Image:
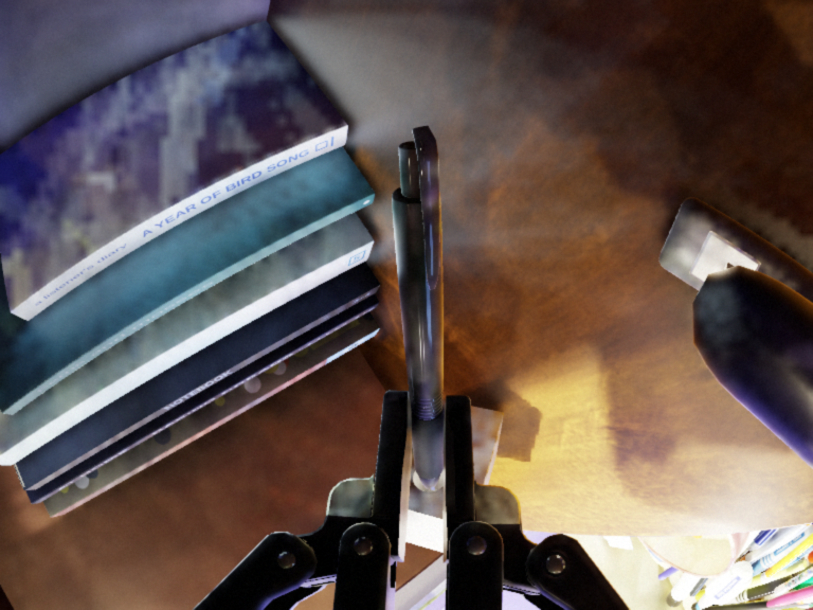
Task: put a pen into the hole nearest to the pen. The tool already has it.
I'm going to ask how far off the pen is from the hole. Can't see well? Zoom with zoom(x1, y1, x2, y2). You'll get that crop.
zoom(380, 440, 490, 550)
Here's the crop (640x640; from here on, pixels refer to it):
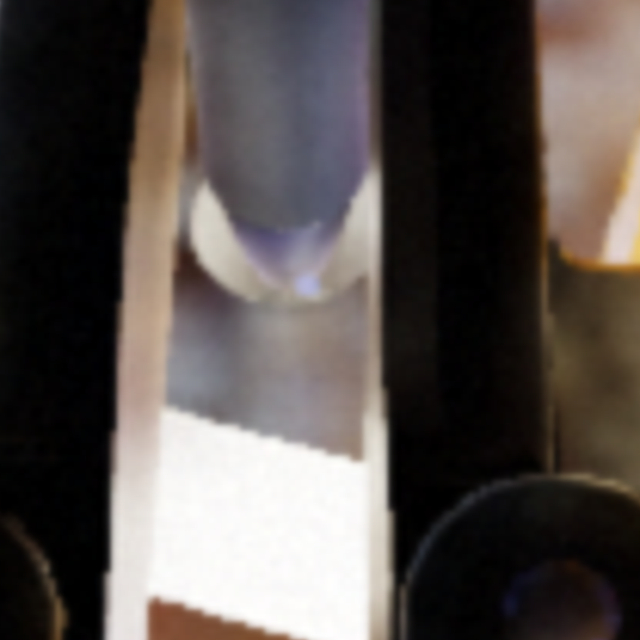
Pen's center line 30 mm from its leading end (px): [282, 97]
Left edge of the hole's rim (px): [191, 225]
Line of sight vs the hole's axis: 31°

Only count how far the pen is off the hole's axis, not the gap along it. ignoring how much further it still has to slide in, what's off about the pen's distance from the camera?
it's too close

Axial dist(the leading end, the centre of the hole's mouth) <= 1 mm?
Yes
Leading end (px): [290, 291]
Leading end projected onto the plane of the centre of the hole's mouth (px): [290, 295]

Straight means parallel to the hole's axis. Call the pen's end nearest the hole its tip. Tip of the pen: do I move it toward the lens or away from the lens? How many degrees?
Toward the lens, 5°

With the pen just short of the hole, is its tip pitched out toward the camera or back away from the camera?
Back away from the camera
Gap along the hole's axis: 0.6 mm
